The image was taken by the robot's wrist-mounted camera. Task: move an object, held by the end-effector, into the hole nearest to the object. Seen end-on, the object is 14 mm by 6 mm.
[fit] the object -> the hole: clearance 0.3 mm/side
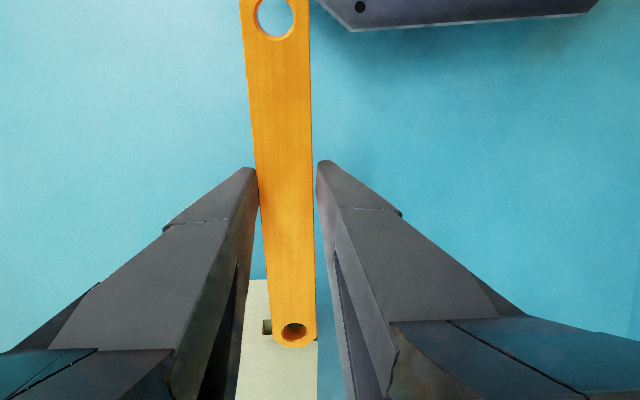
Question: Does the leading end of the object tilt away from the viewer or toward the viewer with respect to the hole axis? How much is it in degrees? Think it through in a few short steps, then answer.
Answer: If it were straight, the object would be seen about 37° from end-on
It's seen about 41° from end-on
Its rear end leans 41 - 37 = 4° away from the viewer, so its leading end points toward the viewer
Final answer: 4 degrees toward
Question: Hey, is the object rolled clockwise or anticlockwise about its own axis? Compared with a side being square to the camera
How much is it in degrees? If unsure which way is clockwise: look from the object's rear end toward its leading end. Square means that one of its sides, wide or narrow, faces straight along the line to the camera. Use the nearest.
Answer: 3 degrees clockwise
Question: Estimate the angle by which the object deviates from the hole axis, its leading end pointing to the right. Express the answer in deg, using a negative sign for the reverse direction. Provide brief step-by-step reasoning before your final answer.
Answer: Leading end at (295, 340)
50 mm back along its center line: (287, 210)
If it were straight, that would be at (291, 218)
The difference has a component of 3.8 px to the left
At about 3.78 px/mm, that's 3.8 / 3.78 = 1.0 mm
Its rear end leans asin(1.0 / 50) = 1° that way, so its leading end points to the right
Final answer: 1
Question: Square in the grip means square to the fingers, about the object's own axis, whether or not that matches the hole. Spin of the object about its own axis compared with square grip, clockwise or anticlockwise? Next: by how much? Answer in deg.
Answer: 3 degrees clockwise
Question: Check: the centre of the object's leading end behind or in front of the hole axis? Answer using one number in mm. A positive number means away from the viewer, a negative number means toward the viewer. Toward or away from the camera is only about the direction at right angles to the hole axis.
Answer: -7.8
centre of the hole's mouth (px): (283, 326)
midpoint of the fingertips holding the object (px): (286, 199)
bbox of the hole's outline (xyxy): [261, 317, 304, 335]
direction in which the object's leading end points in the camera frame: [0.01, 0.88, 0.48]
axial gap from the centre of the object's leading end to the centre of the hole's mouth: 2.1 mm
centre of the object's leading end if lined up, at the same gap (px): (283, 322)
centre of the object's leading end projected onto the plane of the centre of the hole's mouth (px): (295, 344)
